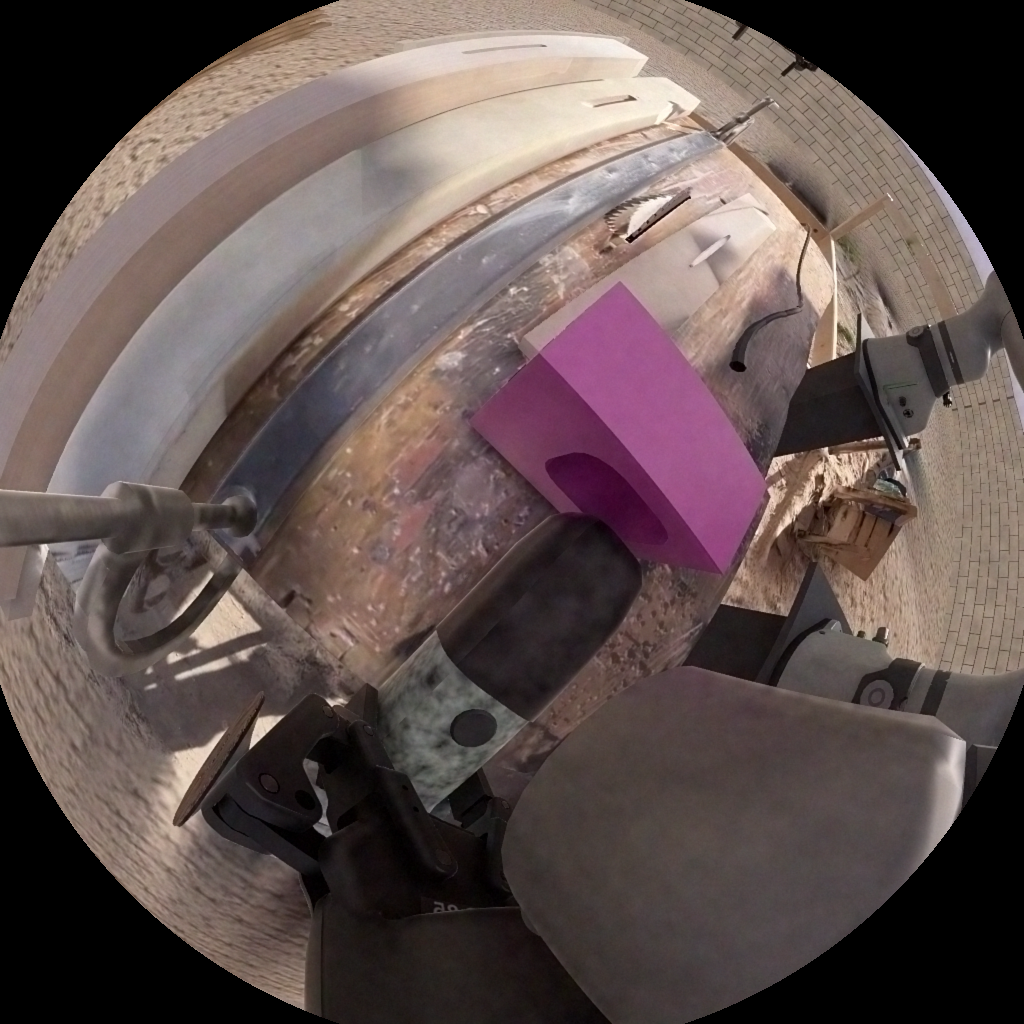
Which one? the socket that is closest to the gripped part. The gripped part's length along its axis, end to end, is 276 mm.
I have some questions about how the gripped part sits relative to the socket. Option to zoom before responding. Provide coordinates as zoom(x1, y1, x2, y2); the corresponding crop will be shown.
zoom(190, 310, 740, 860)
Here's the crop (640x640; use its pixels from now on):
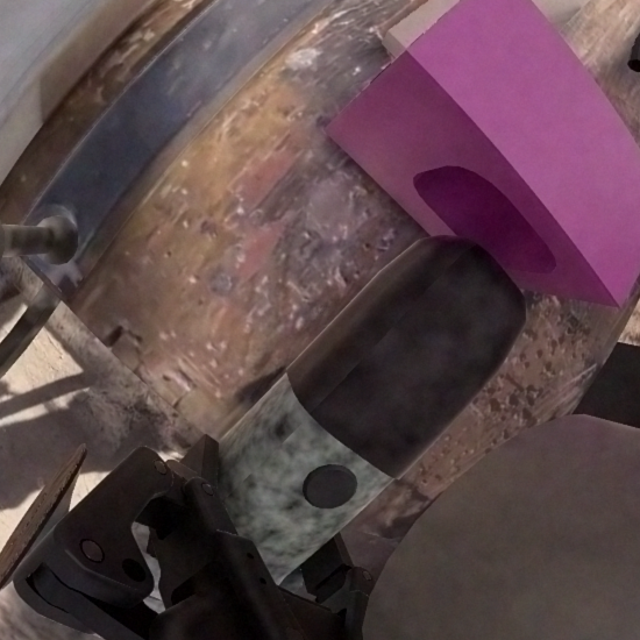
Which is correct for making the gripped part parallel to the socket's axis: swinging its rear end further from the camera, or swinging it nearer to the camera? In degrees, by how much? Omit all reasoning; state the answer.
0°
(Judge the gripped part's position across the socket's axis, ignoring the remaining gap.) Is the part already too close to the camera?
No
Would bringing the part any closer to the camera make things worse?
No
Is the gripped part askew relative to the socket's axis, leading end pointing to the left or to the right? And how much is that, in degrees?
right, 4°
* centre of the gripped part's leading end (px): x=480, y=270
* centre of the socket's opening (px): x=481, y=223
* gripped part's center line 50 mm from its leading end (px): x=401, y=359
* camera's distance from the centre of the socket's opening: 18.0 cm
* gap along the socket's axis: 12.8 mm
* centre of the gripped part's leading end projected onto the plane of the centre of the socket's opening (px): x=496, y=247
